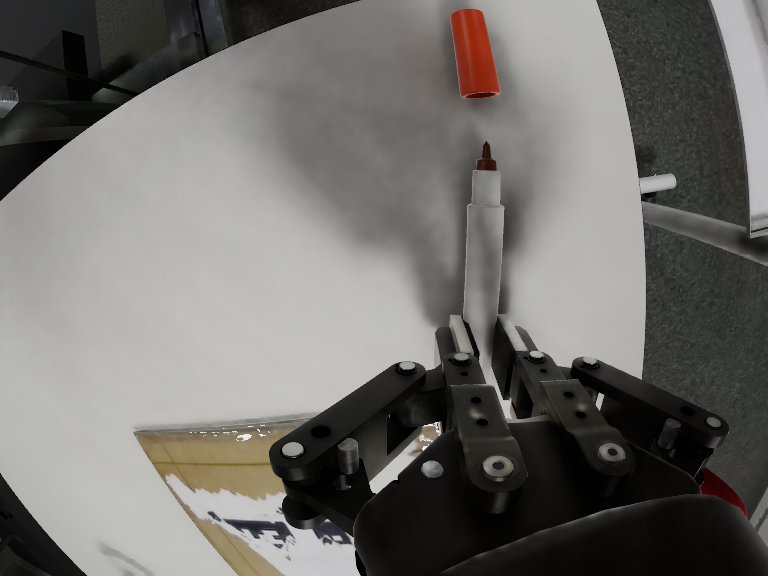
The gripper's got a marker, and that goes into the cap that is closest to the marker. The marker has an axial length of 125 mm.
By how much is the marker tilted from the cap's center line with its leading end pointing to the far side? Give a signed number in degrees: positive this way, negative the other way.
2
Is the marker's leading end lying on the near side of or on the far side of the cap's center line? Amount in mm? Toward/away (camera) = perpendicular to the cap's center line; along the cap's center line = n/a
Can't tell exactly from this view: probably between 4.0 mm to the near side and 7.0 mm to the far side. I'd look again from closer, or from another side.
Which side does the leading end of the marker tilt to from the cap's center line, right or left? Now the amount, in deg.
Right, 7 deg
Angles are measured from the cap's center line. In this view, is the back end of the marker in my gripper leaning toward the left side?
Yes
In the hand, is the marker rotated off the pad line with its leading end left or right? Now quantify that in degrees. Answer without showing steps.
0 deg
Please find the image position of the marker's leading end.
(486, 140)
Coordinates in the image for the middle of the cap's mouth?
(480, 95)
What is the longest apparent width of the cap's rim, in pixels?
30 px
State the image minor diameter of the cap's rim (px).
5 px
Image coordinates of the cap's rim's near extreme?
(480, 93)
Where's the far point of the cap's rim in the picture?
(481, 97)
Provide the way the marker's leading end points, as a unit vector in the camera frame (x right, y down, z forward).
[-0.02, -0.95, -0.30]
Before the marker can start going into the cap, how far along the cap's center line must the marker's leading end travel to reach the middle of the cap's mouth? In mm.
18.9 mm
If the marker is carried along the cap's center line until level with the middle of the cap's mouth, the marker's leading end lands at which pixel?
(480, 94)
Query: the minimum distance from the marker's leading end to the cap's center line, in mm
1.8 mm
